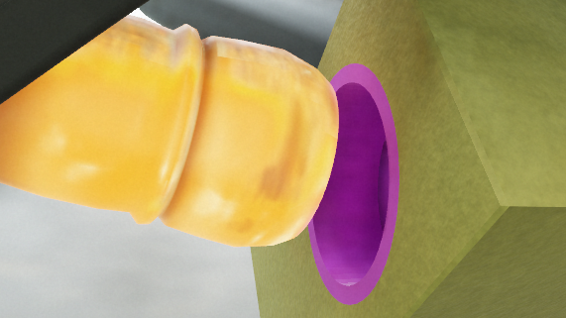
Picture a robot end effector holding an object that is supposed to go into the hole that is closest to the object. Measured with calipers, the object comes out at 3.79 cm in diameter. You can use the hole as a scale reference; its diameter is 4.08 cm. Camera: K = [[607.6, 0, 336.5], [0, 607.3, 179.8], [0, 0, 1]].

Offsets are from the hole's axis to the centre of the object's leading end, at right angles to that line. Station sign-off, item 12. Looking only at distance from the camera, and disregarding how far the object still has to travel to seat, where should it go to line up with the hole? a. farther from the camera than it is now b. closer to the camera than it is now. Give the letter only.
a

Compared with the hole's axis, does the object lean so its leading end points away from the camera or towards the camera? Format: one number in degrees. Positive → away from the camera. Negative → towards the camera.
3

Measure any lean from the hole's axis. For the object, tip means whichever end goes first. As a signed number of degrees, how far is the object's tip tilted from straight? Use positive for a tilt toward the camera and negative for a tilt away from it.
-3°

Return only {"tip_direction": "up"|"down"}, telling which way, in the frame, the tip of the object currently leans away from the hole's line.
{"tip_direction": "down"}

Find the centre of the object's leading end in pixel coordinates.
(306, 160)

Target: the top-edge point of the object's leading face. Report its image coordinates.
(323, 80)

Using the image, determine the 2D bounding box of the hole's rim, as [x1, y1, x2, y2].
[311, 82, 389, 285]

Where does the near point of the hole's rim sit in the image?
(389, 187)

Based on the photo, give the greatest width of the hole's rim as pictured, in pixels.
203 px

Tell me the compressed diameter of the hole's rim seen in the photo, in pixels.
78 px

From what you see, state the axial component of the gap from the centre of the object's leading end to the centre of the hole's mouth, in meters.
0.0086 m

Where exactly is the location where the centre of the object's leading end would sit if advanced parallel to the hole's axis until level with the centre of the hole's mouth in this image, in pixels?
(347, 162)
